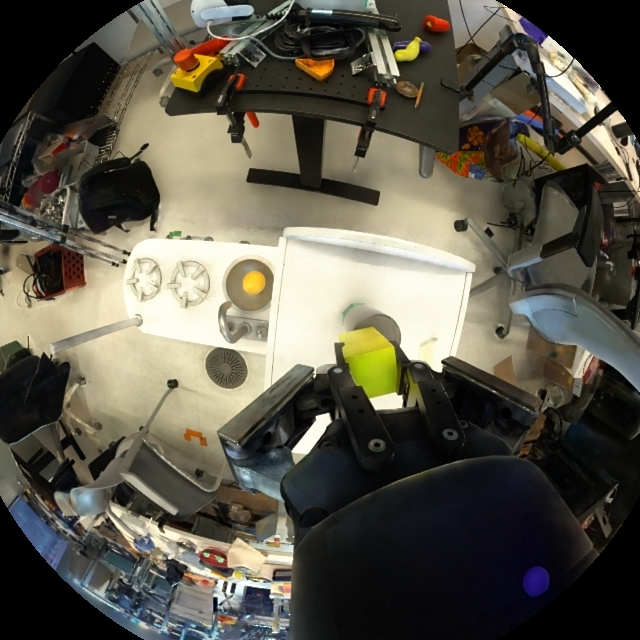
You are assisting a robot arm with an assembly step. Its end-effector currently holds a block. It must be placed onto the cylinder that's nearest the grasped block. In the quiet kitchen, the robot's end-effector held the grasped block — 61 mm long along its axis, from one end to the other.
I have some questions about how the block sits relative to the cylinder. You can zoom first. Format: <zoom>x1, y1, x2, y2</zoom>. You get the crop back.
<zoom>250, 260, 420, 430</zoom>
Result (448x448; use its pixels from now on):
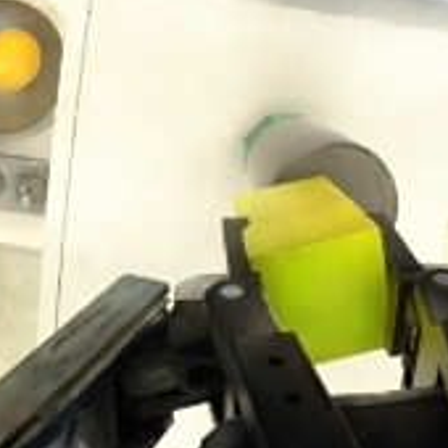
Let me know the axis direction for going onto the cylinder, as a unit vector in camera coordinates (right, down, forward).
[-0.02, -0.20, 0.98]
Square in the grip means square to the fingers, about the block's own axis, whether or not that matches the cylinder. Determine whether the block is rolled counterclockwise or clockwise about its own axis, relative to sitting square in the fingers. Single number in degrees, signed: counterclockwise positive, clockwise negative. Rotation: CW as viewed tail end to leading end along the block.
11
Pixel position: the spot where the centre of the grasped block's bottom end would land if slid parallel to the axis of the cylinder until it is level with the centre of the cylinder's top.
(284, 227)
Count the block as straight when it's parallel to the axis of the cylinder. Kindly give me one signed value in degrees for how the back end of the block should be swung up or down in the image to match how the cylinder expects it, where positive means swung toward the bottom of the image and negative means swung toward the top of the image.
+2°
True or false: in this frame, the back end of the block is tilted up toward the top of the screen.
True
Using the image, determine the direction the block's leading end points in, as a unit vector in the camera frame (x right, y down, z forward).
[0.00, -0.16, 0.99]
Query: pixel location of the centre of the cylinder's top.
(335, 212)
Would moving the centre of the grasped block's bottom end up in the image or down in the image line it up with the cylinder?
up
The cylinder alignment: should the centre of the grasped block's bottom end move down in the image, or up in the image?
up
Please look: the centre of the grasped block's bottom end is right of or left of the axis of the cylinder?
left
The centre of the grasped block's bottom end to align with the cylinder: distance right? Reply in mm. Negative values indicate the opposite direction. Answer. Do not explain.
16
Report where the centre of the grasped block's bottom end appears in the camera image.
(286, 231)
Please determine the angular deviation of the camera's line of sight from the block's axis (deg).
18
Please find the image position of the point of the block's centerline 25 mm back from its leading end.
(299, 255)
